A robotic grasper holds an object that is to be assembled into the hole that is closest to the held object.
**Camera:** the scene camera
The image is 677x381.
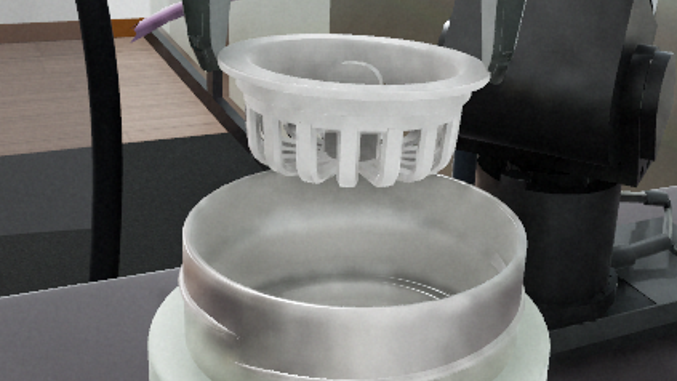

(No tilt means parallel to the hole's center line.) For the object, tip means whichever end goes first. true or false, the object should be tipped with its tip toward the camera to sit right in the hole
false

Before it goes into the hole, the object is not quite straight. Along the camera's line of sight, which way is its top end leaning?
Away from the camera

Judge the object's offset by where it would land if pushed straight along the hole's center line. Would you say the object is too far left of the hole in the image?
Yes

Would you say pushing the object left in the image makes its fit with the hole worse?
Yes

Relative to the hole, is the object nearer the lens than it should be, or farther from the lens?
Farther
